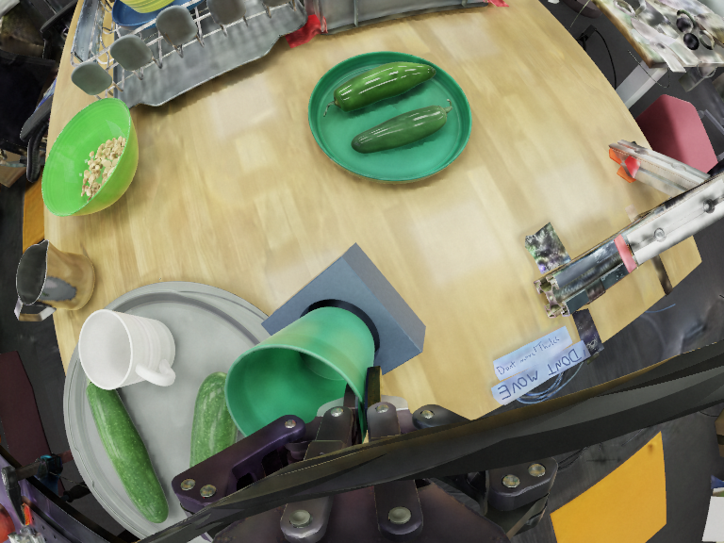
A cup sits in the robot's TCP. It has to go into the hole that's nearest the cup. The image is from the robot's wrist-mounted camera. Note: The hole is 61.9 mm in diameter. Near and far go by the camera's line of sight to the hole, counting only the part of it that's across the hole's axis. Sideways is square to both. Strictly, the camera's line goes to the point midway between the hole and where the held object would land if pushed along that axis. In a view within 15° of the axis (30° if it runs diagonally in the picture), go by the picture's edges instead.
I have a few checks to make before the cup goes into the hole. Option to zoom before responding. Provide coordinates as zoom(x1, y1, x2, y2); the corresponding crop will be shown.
zoom(190, 260, 420, 490)
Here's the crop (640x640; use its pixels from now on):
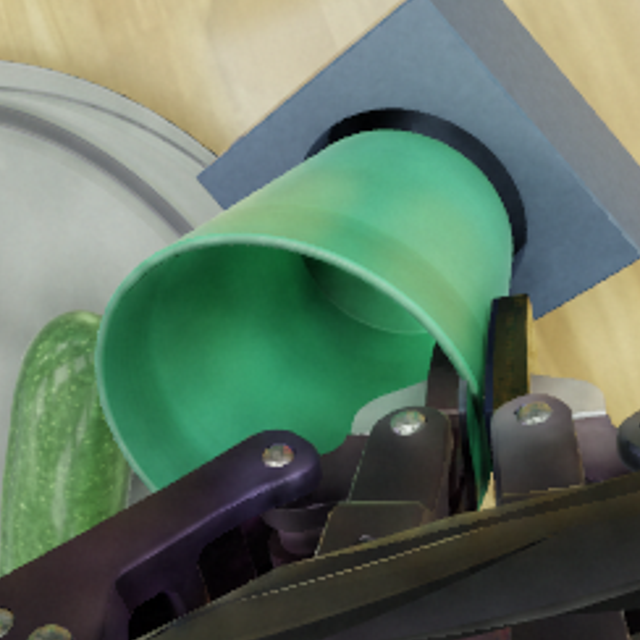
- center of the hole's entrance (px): (407, 219)
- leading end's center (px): (399, 236)
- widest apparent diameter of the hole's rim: 241 px
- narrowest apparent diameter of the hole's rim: 198 px
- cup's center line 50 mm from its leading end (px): (338, 334)
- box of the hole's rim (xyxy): [295, 108, 526, 318]
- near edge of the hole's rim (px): (462, 128)
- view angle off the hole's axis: 34 degrees
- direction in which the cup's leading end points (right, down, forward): [0.17, -0.20, 0.96]
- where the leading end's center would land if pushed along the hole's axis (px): (408, 221)

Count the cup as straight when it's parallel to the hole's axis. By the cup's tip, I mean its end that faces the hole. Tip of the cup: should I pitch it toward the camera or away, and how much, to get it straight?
Toward, 7°

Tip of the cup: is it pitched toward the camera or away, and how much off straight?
Away, 7°
